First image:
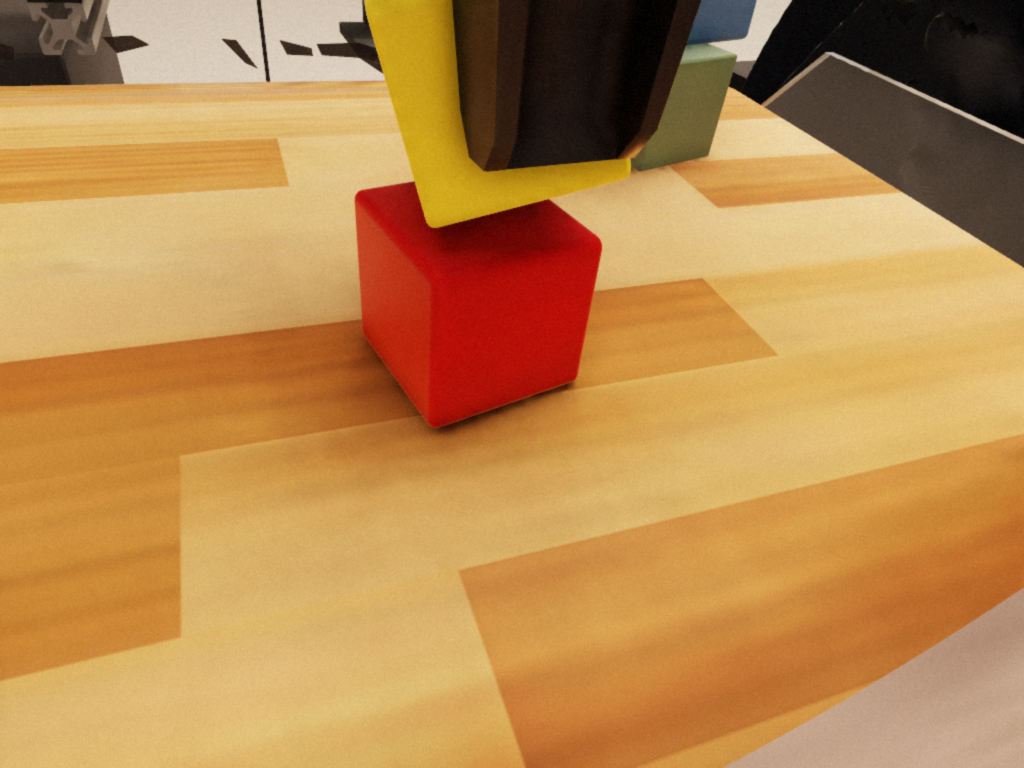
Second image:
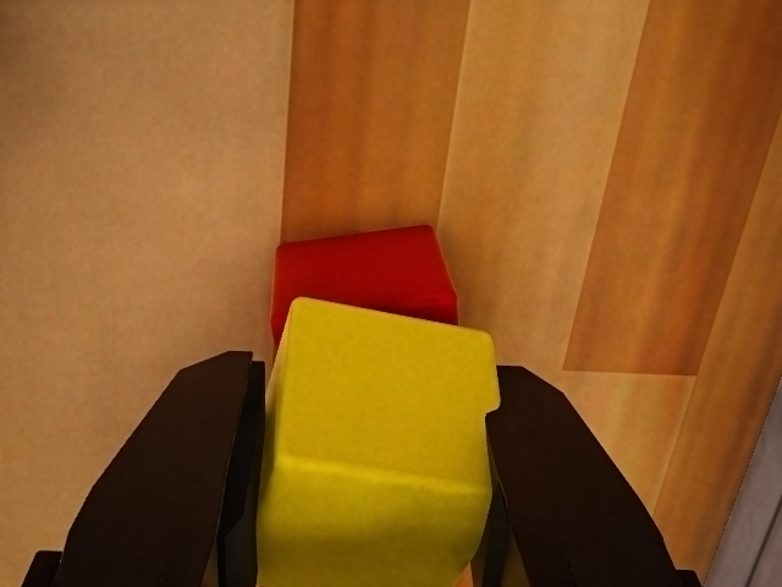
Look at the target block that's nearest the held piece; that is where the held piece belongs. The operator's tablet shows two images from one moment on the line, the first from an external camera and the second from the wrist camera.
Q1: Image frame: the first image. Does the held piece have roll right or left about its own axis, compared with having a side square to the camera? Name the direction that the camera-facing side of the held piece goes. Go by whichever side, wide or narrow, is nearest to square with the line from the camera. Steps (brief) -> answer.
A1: Across its leading end, its midline runs from (419, 187) to (603, 140)
Square to the camera, that would run from (419, 183) to (605, 145)
So it's rolled about 7° right
So: Right
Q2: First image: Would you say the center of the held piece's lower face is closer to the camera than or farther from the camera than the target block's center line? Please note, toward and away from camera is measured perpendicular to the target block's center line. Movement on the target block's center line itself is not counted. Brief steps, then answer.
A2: The first image: leading end at (511, 164), target block at (476, 212)
The second image: leading end at (369, 376), target block at (373, 384)
Let g be the gap along the axis, d the offset away from the first image's camera, and s the offset to the right in the first image
s ≈ 4.8 mm
In the first image it looks 7.6 mm out along the axis: 0.89 g + 0.45 d - 0.01 s = 7.6
In the second image it looks -0.5 mm across the axis (right is positive): -0.83 d + 0.55 s = -0.5
Solving: g = 6.7 mm, d = 3.8 mm
So: Farther
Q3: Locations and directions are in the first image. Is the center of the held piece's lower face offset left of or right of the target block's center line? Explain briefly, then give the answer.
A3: Leading end at (511, 164), target block at (476, 212)
Gap along the axis ≈ 6.7 mm
Pushed straight on, it lands at (507, 204)
Its miss has a component of 30.6 px right
Scale that way ≈ 6.31 px/mm
Offset = 30.6 / 6.31 = 4.8 mm
So: Right
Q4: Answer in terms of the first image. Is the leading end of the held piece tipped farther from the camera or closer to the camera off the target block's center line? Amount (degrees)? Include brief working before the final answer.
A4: If it were straight, the held piece would be seen about 67° from end-on
It's seen about 65° from end-on
Its rear end leans 67 - 65 = 2° closer to the camera, so its leading end points farther from the camera
So: Farther, 2°
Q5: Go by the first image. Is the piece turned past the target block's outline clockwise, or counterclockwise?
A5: clockwise
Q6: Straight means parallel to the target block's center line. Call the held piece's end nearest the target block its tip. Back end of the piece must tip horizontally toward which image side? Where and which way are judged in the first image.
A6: Right
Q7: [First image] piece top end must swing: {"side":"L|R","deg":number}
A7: {"side":"R","deg":15}
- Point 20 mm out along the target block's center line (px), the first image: (485, 79)
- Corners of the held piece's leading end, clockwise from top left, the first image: (411, 149), (577, 107), (634, 181), (429, 234)
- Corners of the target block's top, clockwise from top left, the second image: (269, 320), (457, 294), (468, 442), (297, 466)
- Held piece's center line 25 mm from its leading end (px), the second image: (369, 516)
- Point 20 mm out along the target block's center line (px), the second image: (385, 461)
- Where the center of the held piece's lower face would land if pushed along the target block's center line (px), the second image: (366, 353)
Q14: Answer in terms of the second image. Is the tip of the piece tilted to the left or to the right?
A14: The tip is tilted to the right.
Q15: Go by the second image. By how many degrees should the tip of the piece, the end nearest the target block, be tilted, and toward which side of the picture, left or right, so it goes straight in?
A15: 6° to the left
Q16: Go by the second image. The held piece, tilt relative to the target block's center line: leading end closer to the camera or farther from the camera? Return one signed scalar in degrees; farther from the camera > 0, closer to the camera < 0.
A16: -14
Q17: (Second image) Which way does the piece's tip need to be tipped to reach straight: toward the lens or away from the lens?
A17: Away from the lens, by 14°.
